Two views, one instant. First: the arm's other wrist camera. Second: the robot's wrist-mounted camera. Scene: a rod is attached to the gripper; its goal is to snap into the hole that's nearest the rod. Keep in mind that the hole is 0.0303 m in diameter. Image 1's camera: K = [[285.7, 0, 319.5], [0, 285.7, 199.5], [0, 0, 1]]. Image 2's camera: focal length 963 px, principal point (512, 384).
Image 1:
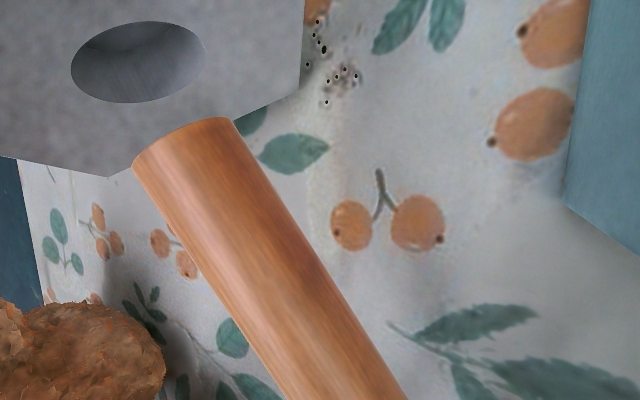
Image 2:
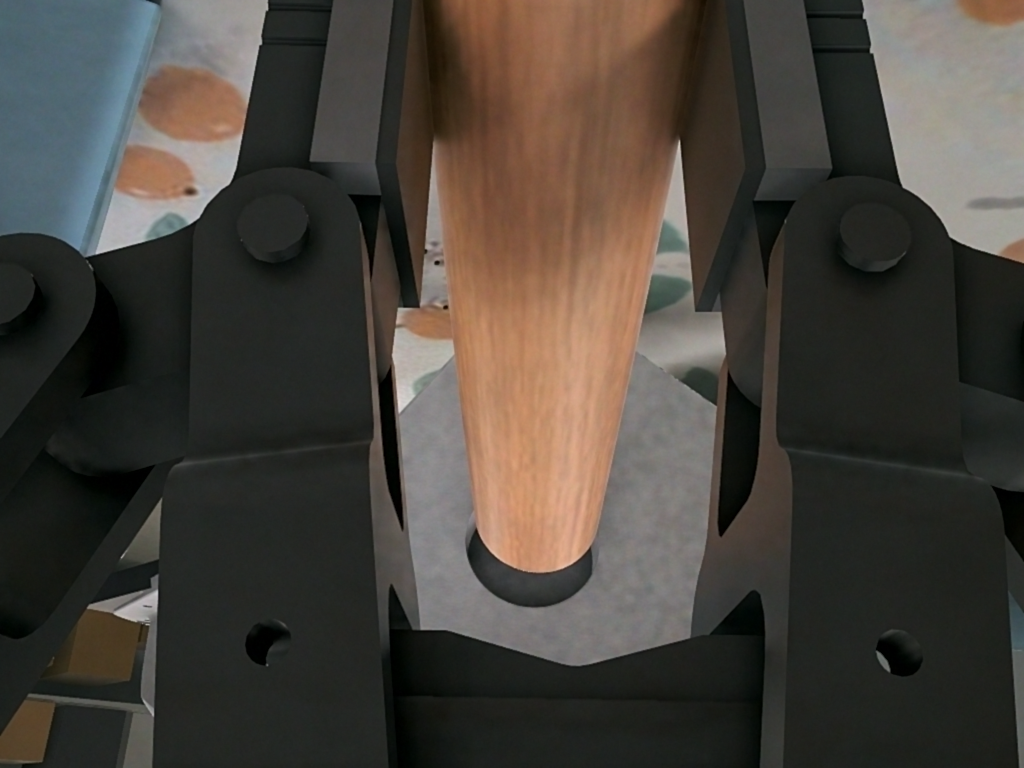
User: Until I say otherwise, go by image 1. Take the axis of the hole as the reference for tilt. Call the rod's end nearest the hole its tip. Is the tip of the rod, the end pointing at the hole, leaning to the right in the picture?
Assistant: No

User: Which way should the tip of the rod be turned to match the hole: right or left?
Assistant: Right

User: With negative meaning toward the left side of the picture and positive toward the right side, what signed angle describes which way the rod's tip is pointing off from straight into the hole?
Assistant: -6°

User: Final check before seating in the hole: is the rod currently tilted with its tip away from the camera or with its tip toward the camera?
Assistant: It is tilted with its tip 4° toward the camera.

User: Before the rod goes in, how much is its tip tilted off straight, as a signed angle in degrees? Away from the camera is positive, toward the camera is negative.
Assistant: -4°

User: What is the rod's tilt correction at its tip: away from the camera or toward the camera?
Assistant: The tip needs 4° away from the camera.
